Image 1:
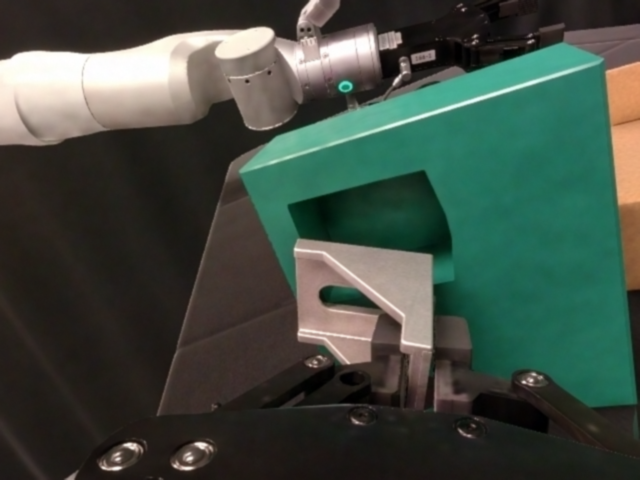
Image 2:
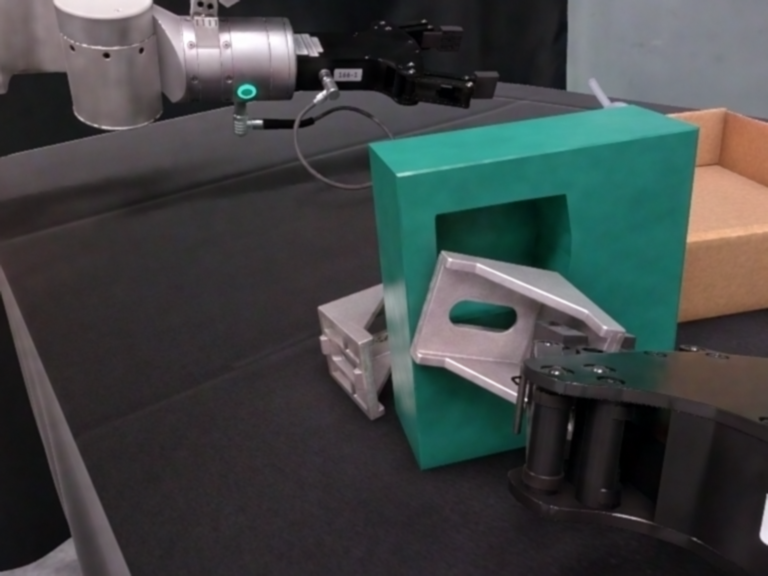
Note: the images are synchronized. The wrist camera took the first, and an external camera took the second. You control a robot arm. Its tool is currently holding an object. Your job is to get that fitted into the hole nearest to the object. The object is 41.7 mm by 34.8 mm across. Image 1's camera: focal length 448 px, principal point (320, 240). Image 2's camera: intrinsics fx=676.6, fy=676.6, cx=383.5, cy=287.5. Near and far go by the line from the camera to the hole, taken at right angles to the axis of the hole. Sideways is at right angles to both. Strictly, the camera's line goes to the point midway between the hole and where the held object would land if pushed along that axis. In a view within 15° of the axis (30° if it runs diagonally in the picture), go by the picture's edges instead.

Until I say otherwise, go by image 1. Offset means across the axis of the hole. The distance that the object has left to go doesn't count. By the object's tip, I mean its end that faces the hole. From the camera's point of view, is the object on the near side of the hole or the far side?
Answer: The far side.

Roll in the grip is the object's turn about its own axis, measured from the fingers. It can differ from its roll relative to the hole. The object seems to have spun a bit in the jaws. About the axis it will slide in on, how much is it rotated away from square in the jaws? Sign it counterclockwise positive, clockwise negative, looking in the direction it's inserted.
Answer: -5°

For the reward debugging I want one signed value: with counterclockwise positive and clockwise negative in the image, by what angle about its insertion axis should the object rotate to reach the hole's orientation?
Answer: 20°

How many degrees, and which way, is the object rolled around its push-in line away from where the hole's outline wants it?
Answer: 20° clockwise.

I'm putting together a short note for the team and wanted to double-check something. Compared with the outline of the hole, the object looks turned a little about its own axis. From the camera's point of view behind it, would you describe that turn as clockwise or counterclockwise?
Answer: Clockwise
